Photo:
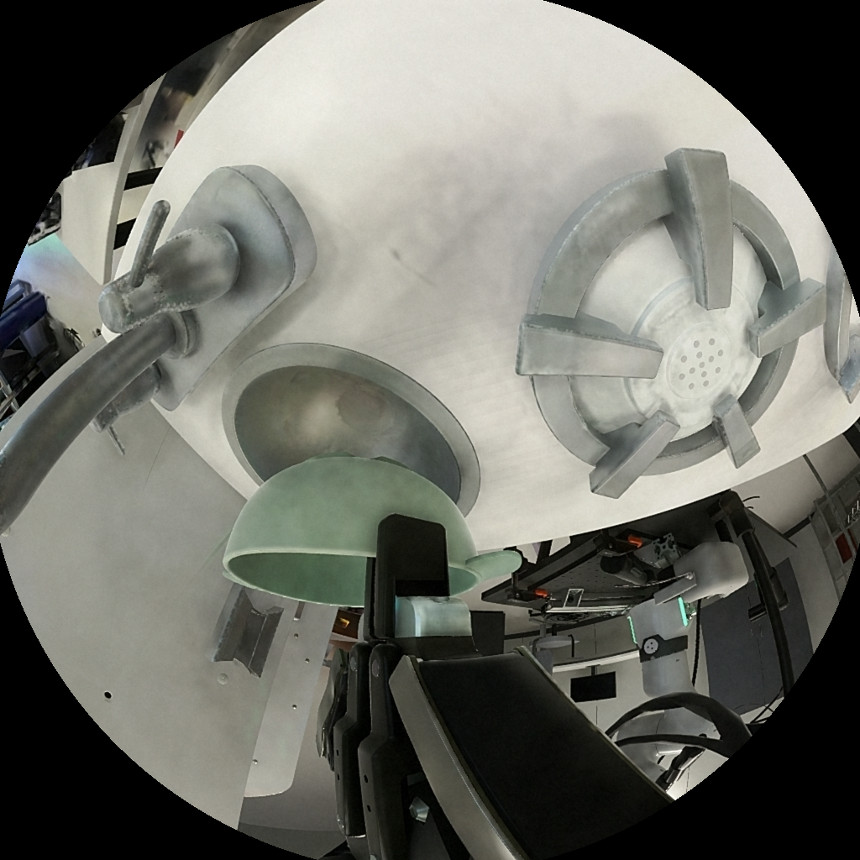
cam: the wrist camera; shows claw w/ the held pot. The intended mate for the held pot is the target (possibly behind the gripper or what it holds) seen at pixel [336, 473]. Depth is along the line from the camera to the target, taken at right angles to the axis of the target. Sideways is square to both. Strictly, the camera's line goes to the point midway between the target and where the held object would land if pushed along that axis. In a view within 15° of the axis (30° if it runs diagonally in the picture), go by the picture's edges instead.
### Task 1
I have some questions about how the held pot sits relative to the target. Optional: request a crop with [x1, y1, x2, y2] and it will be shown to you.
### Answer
[130, 100, 640, 610]
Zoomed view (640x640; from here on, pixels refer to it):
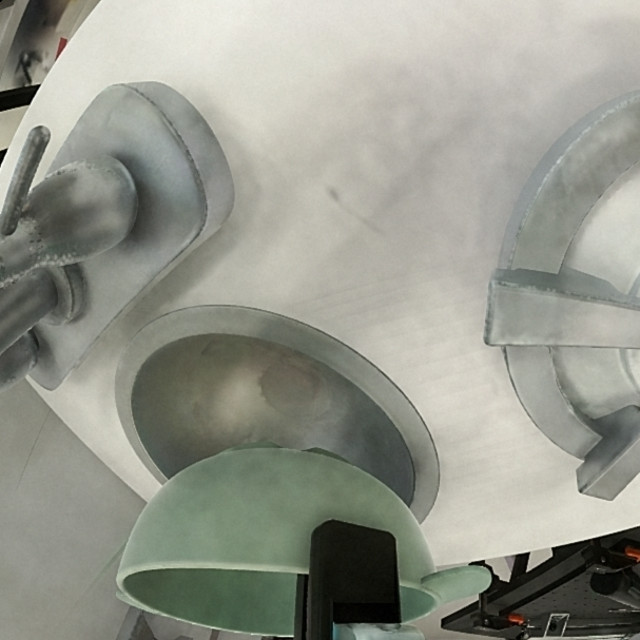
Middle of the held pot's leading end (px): (284, 490)
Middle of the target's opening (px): (259, 468)
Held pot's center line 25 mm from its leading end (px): (281, 543)
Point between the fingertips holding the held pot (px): (349, 536)
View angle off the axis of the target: 56°
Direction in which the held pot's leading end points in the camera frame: [-0.07, -0.75, 0.65]
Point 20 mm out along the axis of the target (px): (244, 503)
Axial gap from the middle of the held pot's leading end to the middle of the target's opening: 1.1 cm
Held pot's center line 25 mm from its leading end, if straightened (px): (266, 538)
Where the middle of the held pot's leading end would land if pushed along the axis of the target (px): (291, 471)

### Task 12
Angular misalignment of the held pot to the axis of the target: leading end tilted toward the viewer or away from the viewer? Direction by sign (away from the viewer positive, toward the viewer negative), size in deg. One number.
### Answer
-1

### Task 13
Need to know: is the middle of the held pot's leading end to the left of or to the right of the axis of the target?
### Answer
Right

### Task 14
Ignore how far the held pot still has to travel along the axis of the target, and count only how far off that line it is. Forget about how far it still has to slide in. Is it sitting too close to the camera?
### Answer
Yes
